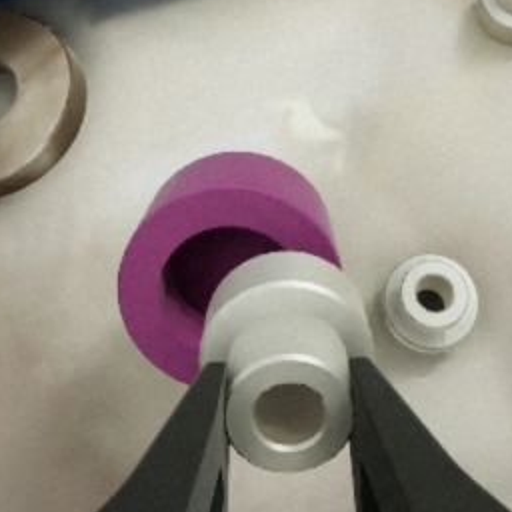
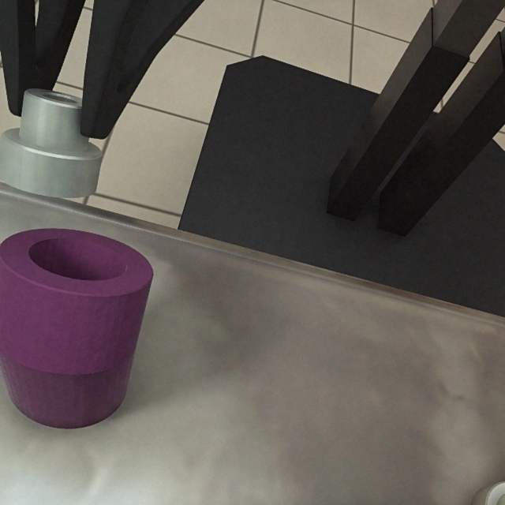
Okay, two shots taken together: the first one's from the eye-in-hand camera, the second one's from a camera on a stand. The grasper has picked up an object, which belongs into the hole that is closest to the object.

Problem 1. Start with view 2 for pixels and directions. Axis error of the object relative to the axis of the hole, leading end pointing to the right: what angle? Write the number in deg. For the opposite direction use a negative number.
1
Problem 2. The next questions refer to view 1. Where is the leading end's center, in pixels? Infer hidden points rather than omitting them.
[286, 325]
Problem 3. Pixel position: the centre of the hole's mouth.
[230, 294]
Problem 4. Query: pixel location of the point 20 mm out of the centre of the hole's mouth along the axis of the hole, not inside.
[223, 342]
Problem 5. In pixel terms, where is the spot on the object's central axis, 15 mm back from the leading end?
[287, 373]
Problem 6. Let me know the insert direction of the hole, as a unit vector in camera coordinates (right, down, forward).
[-0.03, -0.22, 0.97]
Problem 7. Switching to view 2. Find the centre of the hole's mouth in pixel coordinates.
[79, 258]
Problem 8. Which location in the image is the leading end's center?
[48, 180]
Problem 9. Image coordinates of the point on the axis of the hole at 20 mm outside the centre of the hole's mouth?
[89, 202]
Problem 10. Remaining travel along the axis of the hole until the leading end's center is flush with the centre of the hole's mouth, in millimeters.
24.8 mm
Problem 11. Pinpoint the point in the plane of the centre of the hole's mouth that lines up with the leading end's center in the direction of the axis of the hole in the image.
[36, 252]
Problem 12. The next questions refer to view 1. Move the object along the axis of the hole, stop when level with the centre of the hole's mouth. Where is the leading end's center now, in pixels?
[284, 267]
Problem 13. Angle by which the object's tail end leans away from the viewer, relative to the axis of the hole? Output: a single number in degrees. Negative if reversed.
0
